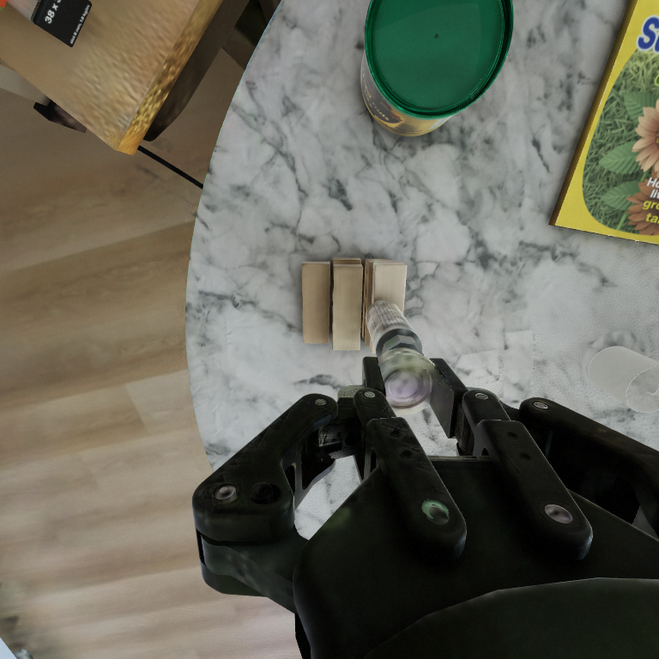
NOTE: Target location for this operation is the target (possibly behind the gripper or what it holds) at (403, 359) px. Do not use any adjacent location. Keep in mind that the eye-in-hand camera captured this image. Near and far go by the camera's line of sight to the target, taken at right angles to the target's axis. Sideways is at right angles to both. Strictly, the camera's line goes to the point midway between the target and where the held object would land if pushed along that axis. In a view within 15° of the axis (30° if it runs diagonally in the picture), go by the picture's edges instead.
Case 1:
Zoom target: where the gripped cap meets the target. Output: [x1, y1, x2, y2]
[330, 290, 450, 410]
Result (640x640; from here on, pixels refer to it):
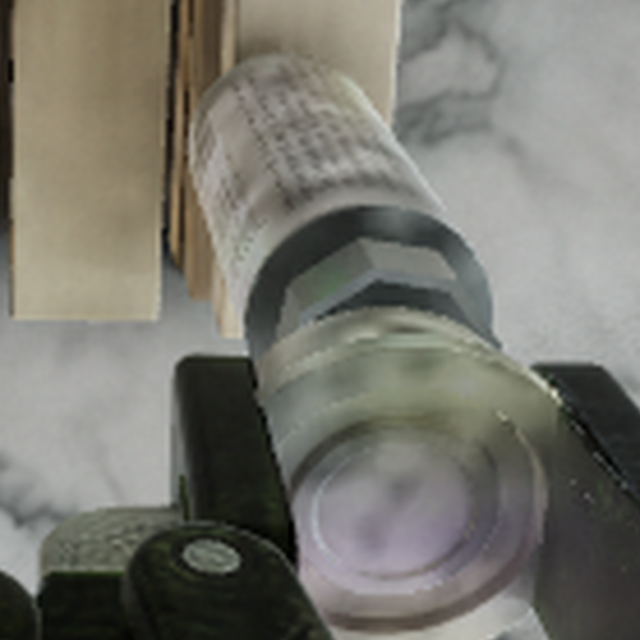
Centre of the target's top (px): (392, 367)
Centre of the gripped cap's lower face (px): (370, 435)
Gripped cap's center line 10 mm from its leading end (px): (389, 496)
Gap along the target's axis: 24 mm
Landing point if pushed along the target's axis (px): (329, 339)
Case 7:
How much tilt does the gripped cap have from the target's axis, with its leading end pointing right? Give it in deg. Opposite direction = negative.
+3.8
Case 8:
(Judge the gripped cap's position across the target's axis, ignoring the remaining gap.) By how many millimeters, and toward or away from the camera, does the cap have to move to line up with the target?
6 mm away from the camera.
